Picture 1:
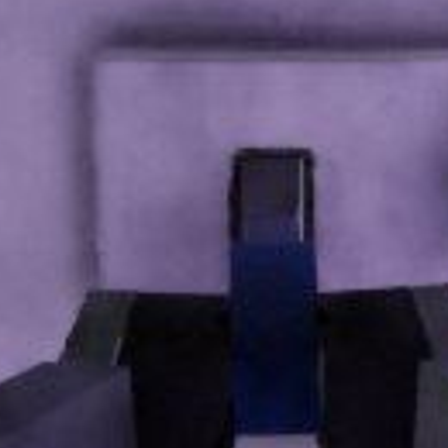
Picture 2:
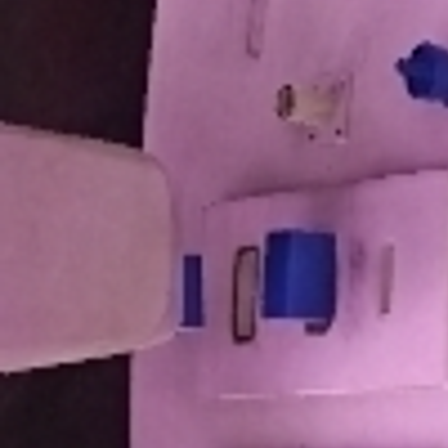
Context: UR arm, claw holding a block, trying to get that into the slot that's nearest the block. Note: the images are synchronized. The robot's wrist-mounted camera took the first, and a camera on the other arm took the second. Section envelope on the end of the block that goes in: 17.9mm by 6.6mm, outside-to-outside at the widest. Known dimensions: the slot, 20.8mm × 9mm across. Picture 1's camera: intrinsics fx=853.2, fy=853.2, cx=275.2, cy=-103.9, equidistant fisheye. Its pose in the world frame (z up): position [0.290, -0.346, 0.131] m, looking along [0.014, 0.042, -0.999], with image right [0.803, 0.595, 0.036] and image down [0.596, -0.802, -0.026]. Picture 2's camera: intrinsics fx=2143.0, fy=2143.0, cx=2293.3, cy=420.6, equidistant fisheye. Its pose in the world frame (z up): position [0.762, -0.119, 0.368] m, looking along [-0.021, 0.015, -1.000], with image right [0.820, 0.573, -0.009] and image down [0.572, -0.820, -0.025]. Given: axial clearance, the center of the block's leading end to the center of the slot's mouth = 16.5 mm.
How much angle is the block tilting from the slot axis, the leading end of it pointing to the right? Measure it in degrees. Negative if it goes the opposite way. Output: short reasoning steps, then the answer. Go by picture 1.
Leading end at (274, 276)
20 mm back along its center line: (277, 368)
If it were straight, that would be at (281, 353)
The difference has a component of 5.1 px to the left
At about 9.8 px/mm, that's 5.1 / 9.8 = 0.5 mm
Its rear end leans asin(0.5 / 20) = 1° that way, so its leading end points to the right
Answer: 1
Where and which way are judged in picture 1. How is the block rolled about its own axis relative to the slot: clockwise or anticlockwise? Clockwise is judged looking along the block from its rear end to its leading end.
Anticlockwise
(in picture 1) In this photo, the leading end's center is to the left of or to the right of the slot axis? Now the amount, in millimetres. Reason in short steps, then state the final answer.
Leading end at (274, 276), slot at (271, 227)
Gap along the axis ≈ 16.5 mm
Pushed straight in, it lands at (270, 230)
Its miss has a component of 1.6 px to the left
Scale that way ≈ 7.06 px/mm
Offset = 1.6 / 7.06 = 0.2 mm
Answer: Left, 0.2 mm
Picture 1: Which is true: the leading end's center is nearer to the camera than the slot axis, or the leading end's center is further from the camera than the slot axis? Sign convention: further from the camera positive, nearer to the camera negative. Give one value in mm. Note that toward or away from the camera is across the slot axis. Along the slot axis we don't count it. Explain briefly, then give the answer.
Picture 1: leading end at (274, 276), slot at (271, 227)
Picture 2: leading end at (197, 291), slot at (244, 294)
Let g be the gap along the axis, d the offset away from picture 1's camera, and s the offset to the right in picture 1
s ≈ -0.2 mm
In picture 1 it looks 6.3 mm out along the axis: 0.36 g + 0.93 d = 6.3
In picture 2 it looks 13.7 mm out along the axis: 0.82 g - 0.11 d - 0.56 s = 13.7
Solving: g = 16.6 mm, d = 0.3 mm
Answer: 0.3
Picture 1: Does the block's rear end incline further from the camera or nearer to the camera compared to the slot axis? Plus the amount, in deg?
Further, 5°
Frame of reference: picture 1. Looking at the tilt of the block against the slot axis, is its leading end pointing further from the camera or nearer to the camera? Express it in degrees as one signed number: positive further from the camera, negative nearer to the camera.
-5
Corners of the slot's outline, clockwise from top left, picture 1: (239, 158), (304, 158), (302, 292), (240, 292)
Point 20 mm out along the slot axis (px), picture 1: (277, 285)
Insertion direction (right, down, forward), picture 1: [-0.04, 0.03, 1.00]
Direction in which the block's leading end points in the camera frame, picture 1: [-0.02, -0.07, 1.00]
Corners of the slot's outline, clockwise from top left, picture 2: (237, 254), (255, 251), (252, 335), (234, 336)
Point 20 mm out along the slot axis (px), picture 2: (187, 288)
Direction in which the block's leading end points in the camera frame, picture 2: [0.02, -0.07, 1.00]
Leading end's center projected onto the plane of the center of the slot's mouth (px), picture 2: (244, 296)
